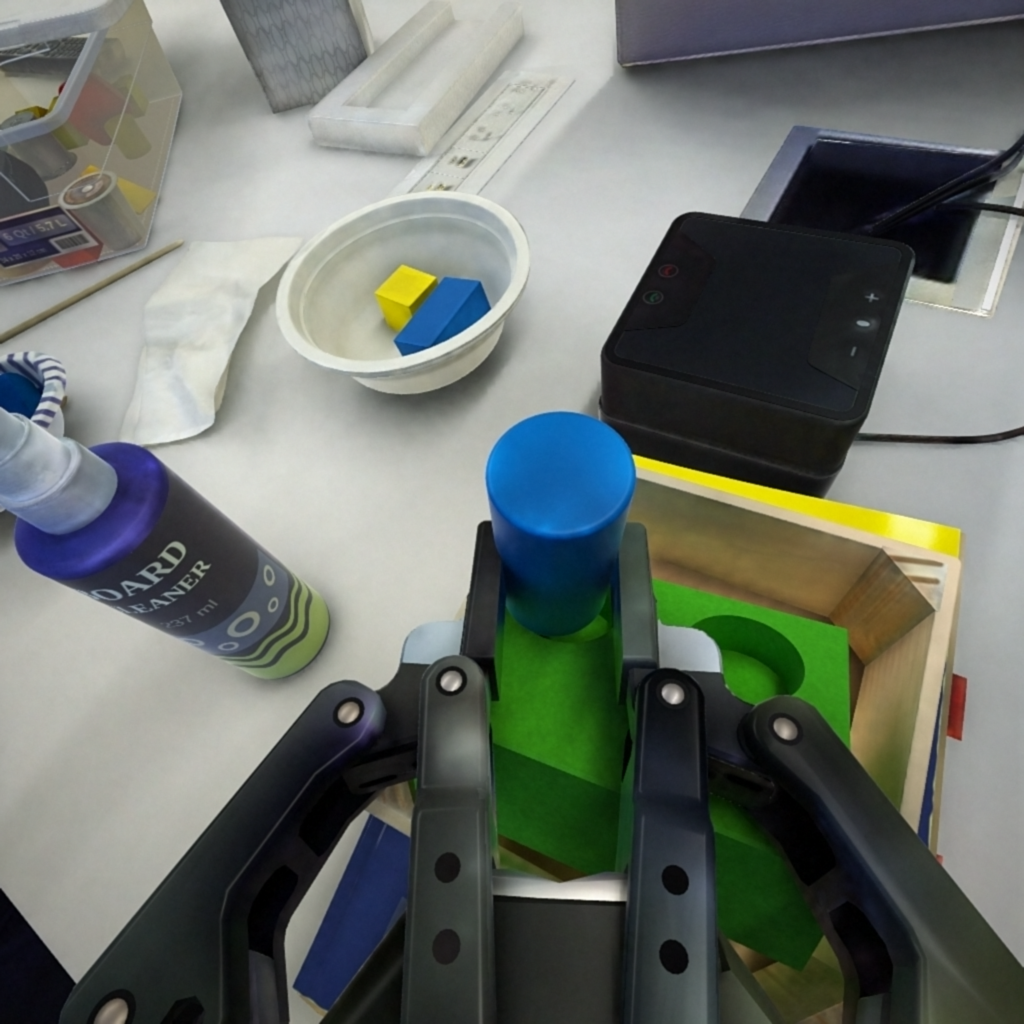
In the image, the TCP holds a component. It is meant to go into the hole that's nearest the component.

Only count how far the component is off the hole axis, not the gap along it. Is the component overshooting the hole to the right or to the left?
left
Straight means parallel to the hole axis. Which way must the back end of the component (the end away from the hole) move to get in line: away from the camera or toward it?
Away from the camera
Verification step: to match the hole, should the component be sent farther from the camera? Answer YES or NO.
YES
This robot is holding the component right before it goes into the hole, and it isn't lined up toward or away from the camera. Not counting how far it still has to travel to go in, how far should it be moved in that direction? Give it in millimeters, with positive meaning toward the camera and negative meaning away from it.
-0.7 mm
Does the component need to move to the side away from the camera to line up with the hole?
Yes
